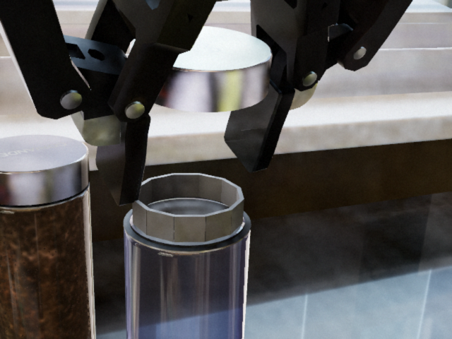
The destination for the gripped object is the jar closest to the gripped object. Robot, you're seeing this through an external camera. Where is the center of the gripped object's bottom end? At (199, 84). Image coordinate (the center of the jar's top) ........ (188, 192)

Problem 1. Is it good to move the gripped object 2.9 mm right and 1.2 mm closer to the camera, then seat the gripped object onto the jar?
No. That move goes the wrong way. Tilt the gripped object's upper end 9° farther from the camera, pivoting on its lower end. Move the gripped object 2.9 mm left and 1.2 mm closer to the camera. Then guide it straight on.
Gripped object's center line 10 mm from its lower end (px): (201, 53)
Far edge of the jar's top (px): (189, 172)
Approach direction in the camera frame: [-0.04, 0.93, 0.36]
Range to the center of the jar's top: 20.1 cm
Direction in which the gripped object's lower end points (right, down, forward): [-0.07, 0.87, 0.49]

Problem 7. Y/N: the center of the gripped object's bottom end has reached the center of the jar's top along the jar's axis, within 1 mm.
No
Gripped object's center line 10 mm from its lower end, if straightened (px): (200, 52)
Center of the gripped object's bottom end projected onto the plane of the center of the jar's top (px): (196, 191)
